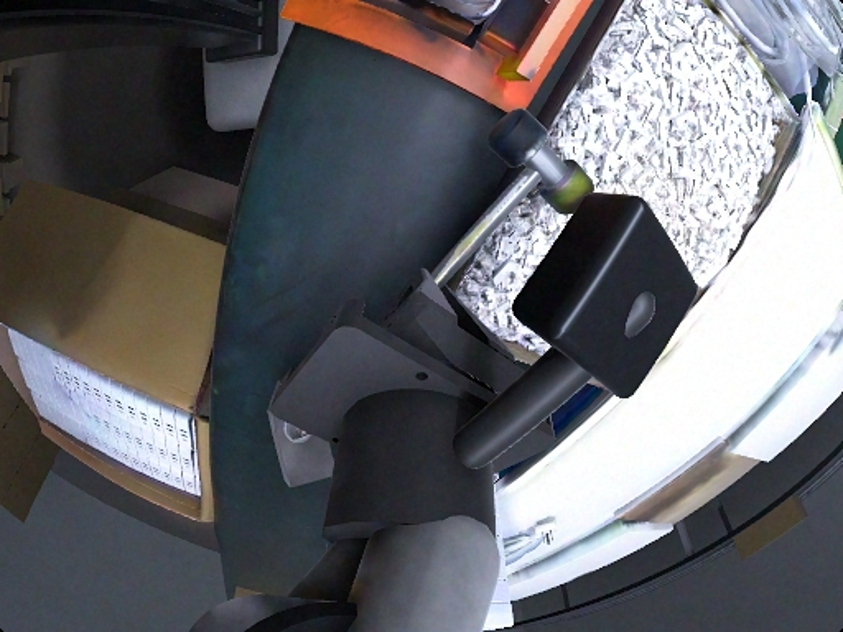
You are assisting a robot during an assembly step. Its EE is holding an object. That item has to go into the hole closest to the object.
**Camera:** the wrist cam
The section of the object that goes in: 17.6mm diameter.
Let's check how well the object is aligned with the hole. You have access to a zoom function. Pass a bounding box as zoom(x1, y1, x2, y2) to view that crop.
zoom(230, 360, 400, 530)
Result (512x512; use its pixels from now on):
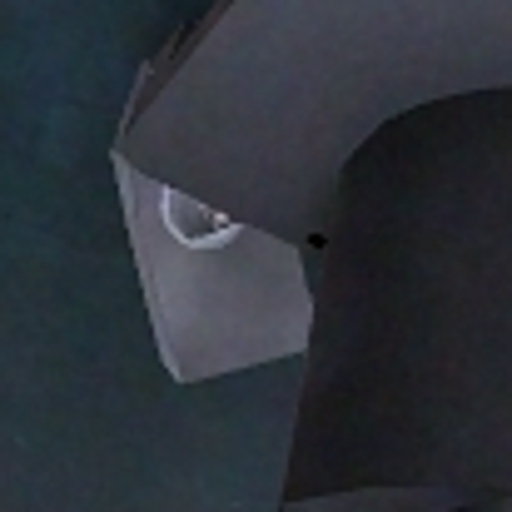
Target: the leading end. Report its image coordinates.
(216, 213)
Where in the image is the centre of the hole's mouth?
(204, 205)
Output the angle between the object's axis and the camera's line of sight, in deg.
40 deg
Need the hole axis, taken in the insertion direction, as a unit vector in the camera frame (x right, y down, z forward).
[-0.53, 0.19, 0.83]
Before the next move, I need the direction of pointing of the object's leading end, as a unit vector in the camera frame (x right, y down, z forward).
[-0.63, 0.67, 0.40]
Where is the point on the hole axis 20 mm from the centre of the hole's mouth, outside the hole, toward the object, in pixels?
(221, 212)
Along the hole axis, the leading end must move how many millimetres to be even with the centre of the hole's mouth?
Hard to tell from nearly end-on: roughly 9 to 41 mm. A look from the side would settle it.
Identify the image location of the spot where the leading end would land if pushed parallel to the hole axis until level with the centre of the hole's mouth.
(205, 207)
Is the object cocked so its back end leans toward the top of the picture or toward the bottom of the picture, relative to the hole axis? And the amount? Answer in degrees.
Unclear from this view: probably between 100 deg up and 24 deg up. A closer look or another angle would help.
